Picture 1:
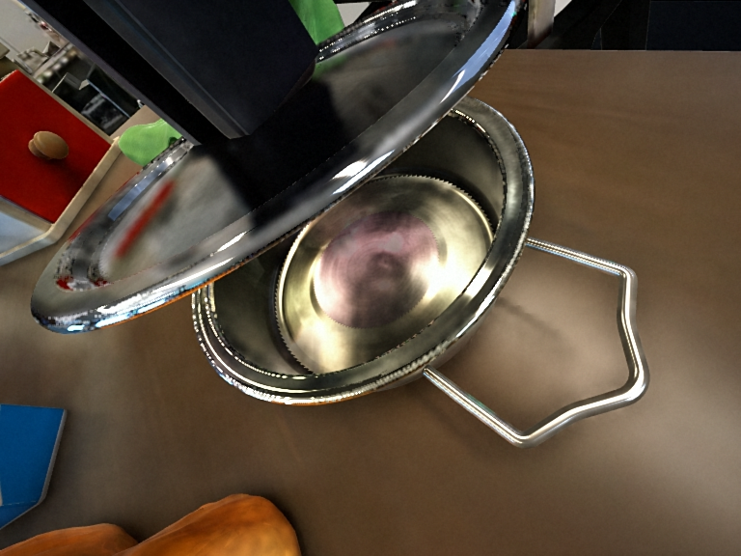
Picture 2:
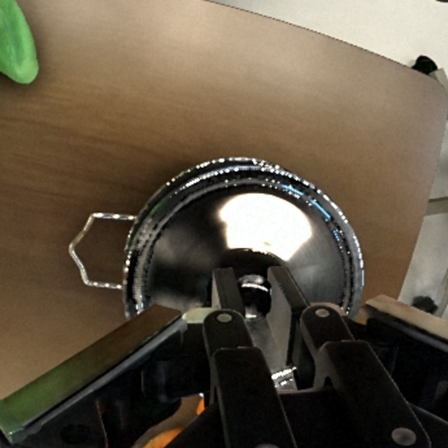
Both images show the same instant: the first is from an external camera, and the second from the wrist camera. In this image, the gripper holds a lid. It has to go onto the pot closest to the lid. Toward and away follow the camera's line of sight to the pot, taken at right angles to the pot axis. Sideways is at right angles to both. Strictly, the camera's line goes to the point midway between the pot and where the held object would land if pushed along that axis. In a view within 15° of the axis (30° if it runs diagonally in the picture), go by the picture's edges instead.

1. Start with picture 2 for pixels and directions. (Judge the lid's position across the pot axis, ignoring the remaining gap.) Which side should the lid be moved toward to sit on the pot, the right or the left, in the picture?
right

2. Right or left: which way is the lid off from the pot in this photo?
It's off to the left.

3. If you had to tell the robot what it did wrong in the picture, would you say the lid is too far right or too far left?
I'd say it's too far left.

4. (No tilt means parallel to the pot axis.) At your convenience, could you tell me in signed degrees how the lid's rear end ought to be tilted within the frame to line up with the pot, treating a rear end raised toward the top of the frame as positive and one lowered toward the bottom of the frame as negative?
-7°

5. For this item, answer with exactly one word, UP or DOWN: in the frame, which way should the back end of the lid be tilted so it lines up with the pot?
DOWN

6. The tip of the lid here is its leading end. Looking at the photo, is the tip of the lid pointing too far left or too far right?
It's pointing too far right.
